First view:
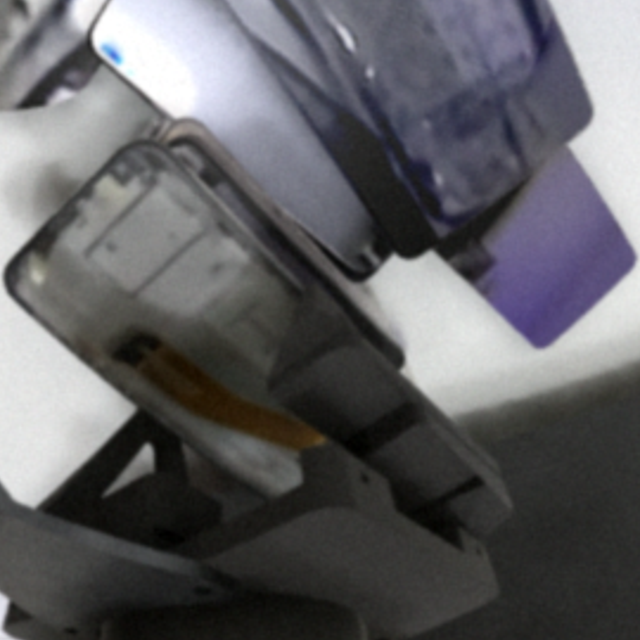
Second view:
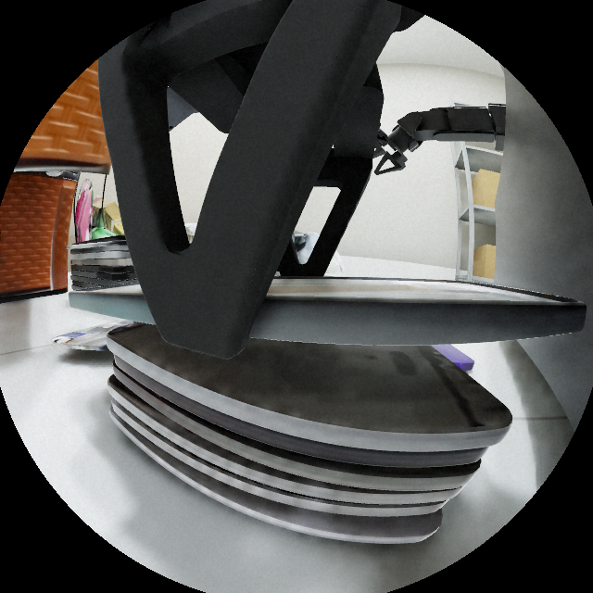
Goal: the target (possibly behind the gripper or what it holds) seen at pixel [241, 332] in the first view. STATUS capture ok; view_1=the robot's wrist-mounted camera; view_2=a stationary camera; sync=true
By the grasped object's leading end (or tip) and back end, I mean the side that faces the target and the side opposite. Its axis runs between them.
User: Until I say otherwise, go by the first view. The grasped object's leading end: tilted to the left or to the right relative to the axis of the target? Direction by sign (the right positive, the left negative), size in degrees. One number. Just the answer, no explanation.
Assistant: +3.6

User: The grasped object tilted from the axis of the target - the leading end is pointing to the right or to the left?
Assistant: right

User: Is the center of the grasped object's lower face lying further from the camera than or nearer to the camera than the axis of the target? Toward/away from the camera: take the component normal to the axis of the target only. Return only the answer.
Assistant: further

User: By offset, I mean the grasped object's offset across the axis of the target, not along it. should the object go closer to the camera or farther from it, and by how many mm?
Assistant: closer to the camera, 4 mm

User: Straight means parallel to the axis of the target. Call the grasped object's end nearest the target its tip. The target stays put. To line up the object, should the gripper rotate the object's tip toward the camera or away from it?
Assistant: Rotate the tip 3.7° toward the camera.

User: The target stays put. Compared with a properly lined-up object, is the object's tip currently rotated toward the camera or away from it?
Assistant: The tip is rotated 3.7° away from the camera.
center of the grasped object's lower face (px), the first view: (241,369)
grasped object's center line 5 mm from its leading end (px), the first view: (240,378)
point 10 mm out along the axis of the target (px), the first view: (241,350)
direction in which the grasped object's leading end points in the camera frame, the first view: [0.02, -0.34, 0.94]
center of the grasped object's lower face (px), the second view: (285,299)
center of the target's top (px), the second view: (276,341)
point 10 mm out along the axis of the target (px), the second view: (278,313)
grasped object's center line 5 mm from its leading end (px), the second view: (285,283)
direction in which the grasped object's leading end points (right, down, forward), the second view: [0.01, 0.99, 0.13]
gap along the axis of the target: 16 mm
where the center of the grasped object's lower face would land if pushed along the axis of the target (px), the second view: (282,346)
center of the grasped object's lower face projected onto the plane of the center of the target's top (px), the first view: (240,341)
